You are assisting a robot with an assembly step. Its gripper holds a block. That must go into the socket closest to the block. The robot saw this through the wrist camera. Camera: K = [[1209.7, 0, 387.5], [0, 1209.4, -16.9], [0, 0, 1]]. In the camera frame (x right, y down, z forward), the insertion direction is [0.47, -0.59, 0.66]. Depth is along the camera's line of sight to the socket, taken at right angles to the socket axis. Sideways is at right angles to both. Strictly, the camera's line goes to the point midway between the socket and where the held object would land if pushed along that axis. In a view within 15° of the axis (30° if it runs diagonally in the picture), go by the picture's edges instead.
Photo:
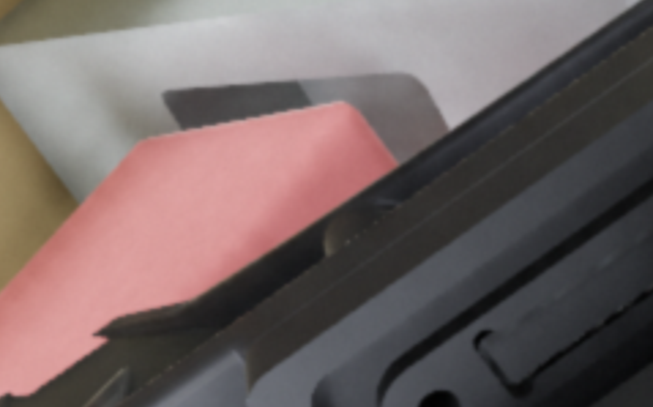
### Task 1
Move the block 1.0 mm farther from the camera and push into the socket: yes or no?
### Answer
No. Tilt the block's tail end 2 deg closer to the camera, pivoting on its leading end. Turn it 8 deg clockwise, as seen from its tail end. Then make that move, and guide it straight in.

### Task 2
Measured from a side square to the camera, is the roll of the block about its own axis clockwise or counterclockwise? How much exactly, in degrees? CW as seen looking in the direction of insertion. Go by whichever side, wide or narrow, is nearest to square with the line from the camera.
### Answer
30 deg clockwise
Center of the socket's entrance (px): [358, 217]
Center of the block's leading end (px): [340, 245]
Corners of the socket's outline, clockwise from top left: [155, 90], [417, 70], [576, 352], [315, 326]
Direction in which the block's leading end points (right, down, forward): [0.50, -0.60, 0.62]
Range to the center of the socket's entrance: 22.1 cm
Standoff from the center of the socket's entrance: 7.4 mm
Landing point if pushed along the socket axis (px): [360, 215]
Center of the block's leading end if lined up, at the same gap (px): [338, 247]
